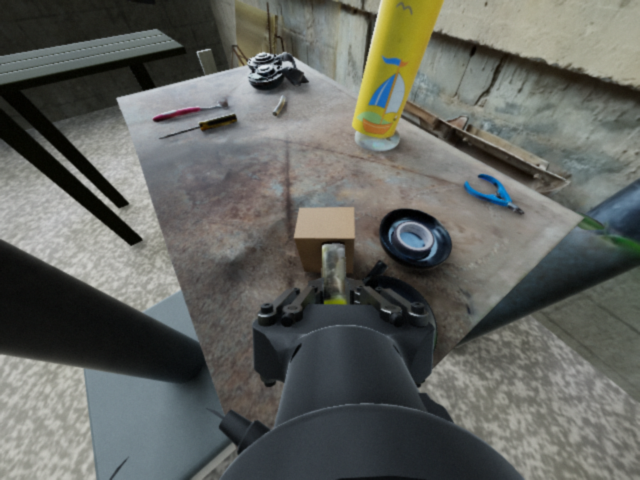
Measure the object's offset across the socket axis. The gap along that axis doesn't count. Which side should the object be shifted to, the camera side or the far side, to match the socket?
The far side, 4 mm.

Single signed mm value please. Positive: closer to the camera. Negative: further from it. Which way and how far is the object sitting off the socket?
4

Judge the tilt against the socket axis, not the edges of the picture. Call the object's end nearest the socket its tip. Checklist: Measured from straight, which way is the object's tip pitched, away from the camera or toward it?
The tip is pitched 5° toward the camera.

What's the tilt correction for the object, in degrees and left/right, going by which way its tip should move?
5° right

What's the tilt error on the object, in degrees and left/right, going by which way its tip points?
5° left
